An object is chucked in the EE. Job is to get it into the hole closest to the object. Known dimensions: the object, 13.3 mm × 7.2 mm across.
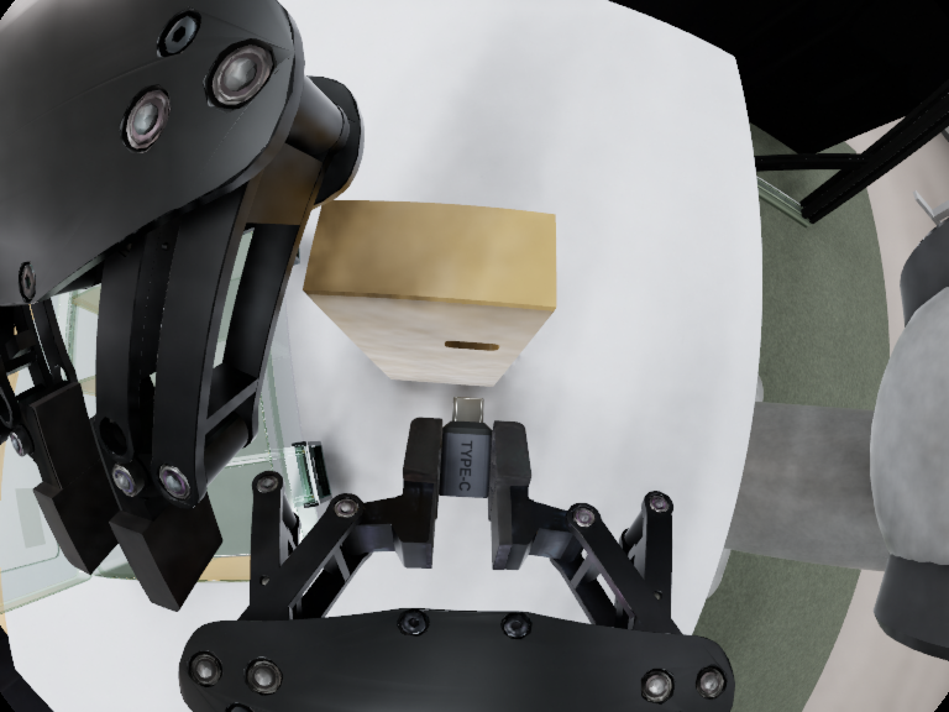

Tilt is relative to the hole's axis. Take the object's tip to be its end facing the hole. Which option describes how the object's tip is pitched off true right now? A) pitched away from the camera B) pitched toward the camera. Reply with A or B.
A
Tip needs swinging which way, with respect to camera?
Toward the camera.
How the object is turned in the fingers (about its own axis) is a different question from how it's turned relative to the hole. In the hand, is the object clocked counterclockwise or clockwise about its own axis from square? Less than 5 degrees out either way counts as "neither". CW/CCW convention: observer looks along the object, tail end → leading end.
neither
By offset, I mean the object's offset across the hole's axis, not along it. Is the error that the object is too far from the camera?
Yes
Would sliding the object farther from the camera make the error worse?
Yes
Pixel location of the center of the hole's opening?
x=471, y=345
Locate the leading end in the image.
x=468, y=397
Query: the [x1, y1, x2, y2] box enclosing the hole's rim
[444, 340, 501, 351]
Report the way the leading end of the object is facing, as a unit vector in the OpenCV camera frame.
[0.05, -0.97, 0.25]
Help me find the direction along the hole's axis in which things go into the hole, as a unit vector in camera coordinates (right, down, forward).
[0.06, -0.98, 0.20]
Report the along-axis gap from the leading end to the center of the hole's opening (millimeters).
13.6
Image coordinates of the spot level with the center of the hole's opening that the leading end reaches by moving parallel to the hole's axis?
x=472, y=347
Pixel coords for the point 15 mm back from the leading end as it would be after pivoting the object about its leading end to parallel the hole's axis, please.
x=465, y=454
